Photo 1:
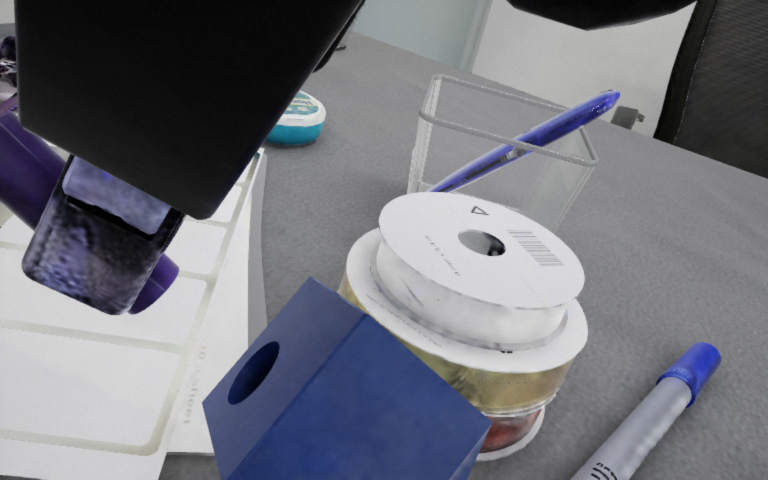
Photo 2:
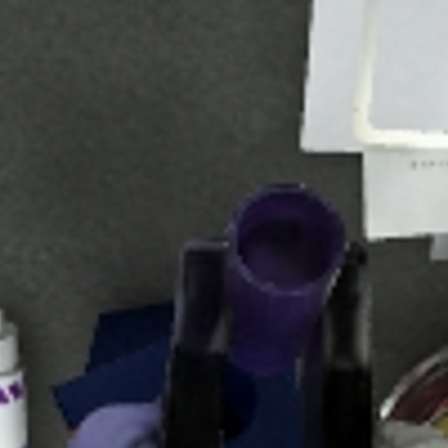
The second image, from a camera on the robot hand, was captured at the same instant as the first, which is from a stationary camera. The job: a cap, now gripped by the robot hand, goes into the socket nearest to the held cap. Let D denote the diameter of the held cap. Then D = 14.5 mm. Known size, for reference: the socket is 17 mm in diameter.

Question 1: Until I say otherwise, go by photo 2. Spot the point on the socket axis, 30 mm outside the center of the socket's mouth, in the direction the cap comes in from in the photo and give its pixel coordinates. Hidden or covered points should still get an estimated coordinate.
[226, 344]

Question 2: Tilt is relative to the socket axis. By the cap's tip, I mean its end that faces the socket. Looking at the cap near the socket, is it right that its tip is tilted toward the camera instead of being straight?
No

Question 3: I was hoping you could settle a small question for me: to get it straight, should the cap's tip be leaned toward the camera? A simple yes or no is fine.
Yes

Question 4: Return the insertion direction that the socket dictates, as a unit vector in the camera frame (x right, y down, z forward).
[-0.10, 0.52, 0.85]

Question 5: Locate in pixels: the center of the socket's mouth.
[214, 399]

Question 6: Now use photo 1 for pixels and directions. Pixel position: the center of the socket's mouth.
[253, 372]

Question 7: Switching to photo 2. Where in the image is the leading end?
[263, 333]

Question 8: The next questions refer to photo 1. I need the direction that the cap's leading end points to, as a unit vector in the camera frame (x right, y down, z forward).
[0.57, 0.69, 0.43]

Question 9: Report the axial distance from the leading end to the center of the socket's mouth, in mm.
27.7

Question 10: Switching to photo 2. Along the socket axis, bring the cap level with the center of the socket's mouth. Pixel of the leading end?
[247, 385]

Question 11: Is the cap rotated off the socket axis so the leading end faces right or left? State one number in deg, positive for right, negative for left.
1

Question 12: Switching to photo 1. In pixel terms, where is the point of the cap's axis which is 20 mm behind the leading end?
[84, 227]

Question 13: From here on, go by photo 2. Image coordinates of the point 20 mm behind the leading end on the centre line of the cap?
[272, 299]

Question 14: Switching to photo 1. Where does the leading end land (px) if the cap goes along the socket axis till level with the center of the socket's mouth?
[249, 362]

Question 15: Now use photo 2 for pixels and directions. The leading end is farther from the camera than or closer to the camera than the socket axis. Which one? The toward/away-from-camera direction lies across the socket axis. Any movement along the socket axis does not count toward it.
Farther

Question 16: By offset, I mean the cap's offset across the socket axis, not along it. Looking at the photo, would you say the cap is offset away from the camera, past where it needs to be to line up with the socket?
Yes

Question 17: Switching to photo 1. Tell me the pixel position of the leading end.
[154, 290]
